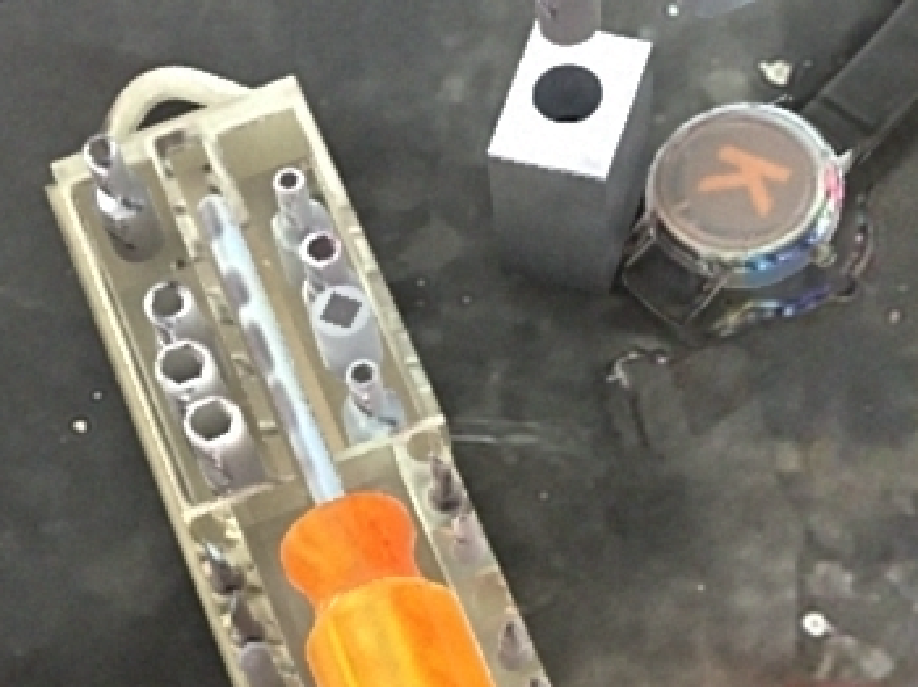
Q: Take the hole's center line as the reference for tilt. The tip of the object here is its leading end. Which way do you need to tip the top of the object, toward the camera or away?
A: toward
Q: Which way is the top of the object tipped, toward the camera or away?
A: away
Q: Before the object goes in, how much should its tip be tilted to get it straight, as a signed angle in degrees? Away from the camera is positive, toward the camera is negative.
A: +9°
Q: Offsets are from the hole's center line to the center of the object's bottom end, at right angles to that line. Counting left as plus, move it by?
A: 1 mm
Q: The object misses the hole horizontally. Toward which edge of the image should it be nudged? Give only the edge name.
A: left
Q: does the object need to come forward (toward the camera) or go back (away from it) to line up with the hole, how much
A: back, 3 mm
